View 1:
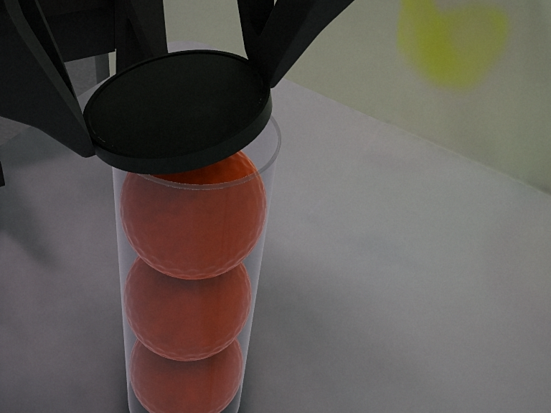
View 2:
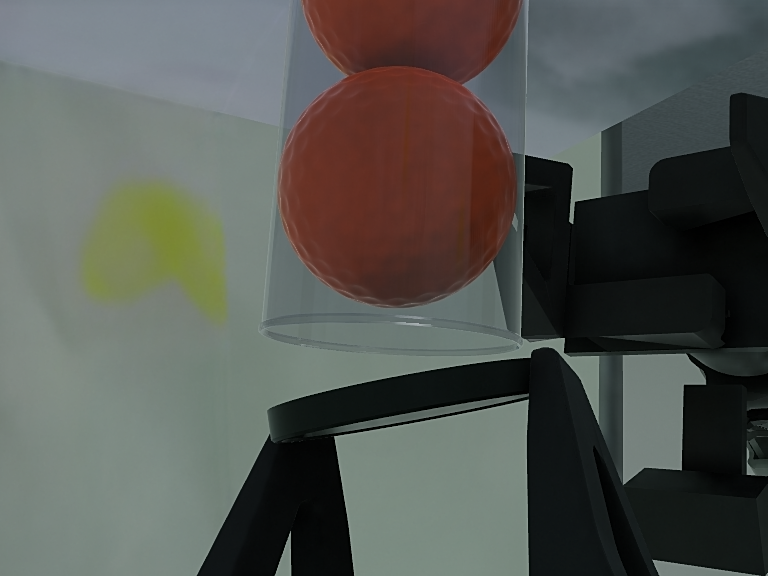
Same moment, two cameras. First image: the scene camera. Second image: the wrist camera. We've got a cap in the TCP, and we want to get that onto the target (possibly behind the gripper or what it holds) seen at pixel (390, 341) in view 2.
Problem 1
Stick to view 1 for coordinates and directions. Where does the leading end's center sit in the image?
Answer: (180, 114)
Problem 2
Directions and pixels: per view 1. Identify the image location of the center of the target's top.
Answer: (196, 129)
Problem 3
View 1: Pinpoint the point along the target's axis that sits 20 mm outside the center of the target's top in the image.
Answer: (199, 64)
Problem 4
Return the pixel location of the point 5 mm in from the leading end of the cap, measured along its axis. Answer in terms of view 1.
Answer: (175, 97)
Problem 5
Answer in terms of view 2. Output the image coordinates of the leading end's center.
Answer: (408, 387)
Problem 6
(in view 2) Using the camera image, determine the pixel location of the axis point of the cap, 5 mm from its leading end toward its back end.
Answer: (413, 417)
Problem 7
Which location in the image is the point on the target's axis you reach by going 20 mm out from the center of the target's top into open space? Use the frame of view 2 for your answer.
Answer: (384, 458)
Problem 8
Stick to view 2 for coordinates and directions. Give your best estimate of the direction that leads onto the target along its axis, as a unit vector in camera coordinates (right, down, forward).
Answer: [0.06, -0.98, 0.19]
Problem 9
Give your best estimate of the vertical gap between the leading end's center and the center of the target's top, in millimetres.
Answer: 8 mm
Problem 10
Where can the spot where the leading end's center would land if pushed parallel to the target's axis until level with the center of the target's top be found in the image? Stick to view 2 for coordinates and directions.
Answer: (410, 339)
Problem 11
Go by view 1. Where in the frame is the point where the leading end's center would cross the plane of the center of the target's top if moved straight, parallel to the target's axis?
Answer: (179, 139)
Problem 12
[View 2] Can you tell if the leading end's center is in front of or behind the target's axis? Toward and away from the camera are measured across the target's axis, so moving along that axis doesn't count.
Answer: In front
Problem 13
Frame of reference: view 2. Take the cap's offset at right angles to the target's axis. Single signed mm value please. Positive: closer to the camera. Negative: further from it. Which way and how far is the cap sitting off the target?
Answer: 5
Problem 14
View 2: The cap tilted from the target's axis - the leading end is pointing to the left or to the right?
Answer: Left
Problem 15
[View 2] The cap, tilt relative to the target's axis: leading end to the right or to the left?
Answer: Left
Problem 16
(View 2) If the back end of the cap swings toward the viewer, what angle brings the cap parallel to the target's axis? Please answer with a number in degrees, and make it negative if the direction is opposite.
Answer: -1.4
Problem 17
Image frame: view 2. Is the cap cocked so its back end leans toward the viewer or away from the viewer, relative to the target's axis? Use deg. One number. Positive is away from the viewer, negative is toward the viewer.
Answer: -1.4
